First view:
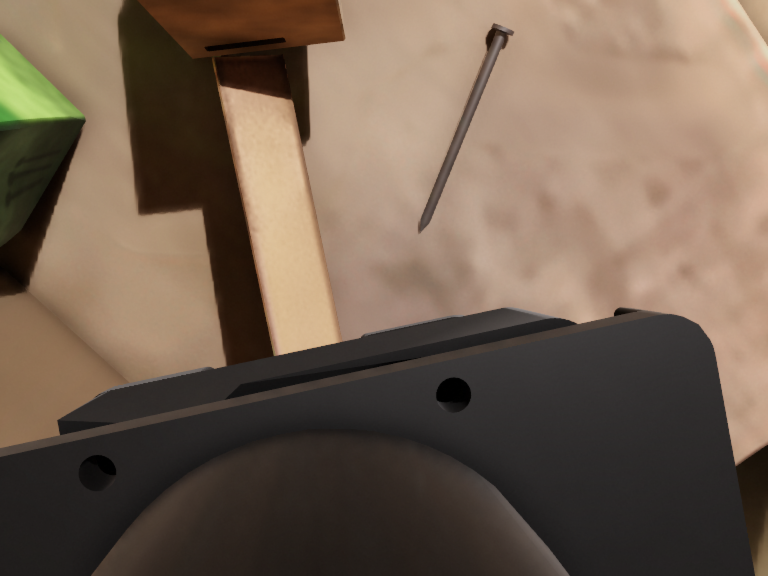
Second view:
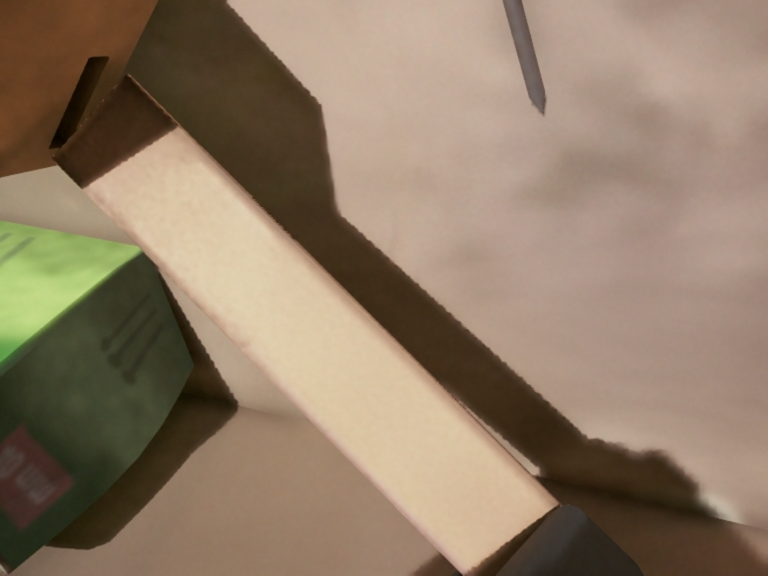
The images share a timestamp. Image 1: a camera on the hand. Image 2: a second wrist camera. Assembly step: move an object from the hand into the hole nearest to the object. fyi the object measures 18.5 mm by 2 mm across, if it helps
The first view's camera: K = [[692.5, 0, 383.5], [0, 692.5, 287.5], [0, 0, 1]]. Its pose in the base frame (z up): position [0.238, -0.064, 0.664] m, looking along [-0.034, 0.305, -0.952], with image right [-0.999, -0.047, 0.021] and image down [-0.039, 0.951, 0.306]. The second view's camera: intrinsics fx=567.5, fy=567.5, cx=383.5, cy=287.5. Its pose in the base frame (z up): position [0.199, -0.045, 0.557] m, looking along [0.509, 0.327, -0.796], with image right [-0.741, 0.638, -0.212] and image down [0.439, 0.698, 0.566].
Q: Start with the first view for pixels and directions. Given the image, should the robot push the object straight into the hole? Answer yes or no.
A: No. Swing the object's rear end 5 deg left, pivoting on its leading end. Roll it 29 deg counterclockwise, as seen from its rear end. Then push it straight in.
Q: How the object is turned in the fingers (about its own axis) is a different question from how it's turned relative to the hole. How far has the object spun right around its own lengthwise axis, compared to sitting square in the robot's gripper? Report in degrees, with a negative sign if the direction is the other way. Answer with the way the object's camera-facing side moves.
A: 24
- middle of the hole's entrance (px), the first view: (245, 44)
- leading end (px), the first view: (248, 56)
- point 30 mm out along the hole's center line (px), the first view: (259, 162)
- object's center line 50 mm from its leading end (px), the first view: (288, 250)
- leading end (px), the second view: (91, 117)
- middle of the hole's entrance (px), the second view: (77, 104)
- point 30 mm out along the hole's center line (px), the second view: (200, 244)
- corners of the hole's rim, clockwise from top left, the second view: (89, 56), (110, 56), (67, 145), (47, 149)
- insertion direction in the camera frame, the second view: [-0.66, -0.75, -0.01]
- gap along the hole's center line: 3.1 mm
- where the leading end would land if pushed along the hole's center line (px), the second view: (78, 103)
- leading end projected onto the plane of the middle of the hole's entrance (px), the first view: (246, 44)
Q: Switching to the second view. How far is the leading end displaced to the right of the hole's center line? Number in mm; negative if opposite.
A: 0.3
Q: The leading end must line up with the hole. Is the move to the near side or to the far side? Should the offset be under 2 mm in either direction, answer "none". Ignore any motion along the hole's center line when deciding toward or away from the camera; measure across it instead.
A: none
